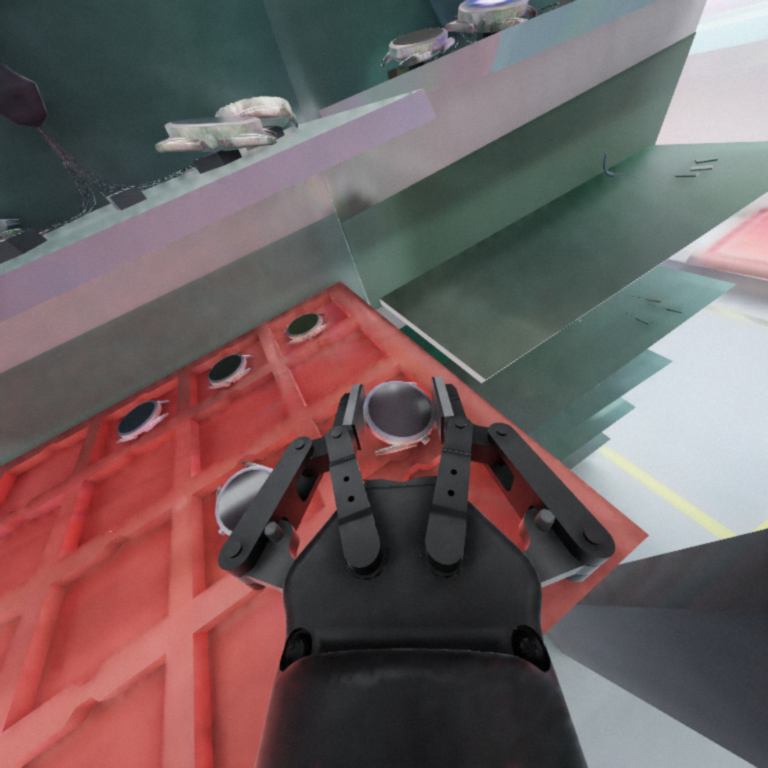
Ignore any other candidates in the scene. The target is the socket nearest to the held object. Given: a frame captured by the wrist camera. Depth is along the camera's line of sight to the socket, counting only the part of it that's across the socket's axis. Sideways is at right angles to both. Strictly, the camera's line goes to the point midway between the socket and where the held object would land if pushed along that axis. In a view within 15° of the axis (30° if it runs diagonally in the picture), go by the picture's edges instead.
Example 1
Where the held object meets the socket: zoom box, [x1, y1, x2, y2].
[260, 270, 670, 680]
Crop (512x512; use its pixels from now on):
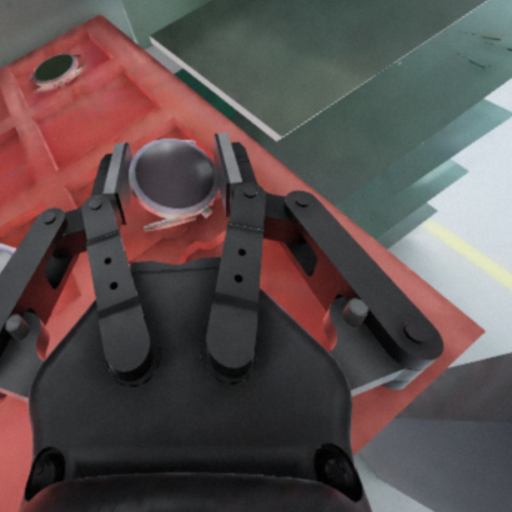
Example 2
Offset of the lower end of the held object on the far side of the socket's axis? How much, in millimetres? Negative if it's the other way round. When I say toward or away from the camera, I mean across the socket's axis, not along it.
-22.2
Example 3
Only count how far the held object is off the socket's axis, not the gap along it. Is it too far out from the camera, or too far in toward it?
Too far in toward the camera, 22.2 mm.
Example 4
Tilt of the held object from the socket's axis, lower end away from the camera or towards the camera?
Away
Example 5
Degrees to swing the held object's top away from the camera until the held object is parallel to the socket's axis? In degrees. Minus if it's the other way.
9
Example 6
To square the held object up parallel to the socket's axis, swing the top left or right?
Left
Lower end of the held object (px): (171, 183)
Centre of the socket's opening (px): (145, 184)
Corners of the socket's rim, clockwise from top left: (61, 182), (171, 113), (247, 187), (109, 285)
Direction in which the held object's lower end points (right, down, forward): [-0.10, 0.62, 0.78]
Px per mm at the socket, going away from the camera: 1.3
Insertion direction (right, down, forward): [0.25, 0.62, 0.74]
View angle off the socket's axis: 36°
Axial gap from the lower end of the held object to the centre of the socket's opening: 21.6 mm
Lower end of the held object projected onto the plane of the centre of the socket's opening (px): (179, 202)
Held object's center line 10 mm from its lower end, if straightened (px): (167, 173)
